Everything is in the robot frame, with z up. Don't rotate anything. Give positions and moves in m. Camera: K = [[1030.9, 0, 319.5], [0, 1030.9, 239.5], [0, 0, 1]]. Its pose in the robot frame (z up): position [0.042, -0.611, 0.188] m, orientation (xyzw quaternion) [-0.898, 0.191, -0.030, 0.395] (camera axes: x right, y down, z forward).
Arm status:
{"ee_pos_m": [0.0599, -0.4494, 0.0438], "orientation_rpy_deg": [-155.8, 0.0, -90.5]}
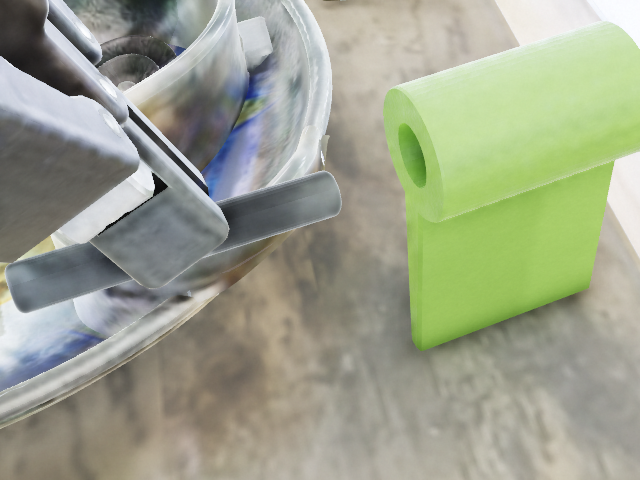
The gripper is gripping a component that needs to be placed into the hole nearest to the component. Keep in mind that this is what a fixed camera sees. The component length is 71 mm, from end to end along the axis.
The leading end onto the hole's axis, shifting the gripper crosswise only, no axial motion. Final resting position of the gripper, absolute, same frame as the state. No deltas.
[0.0599, -0.4494, 0.0465]
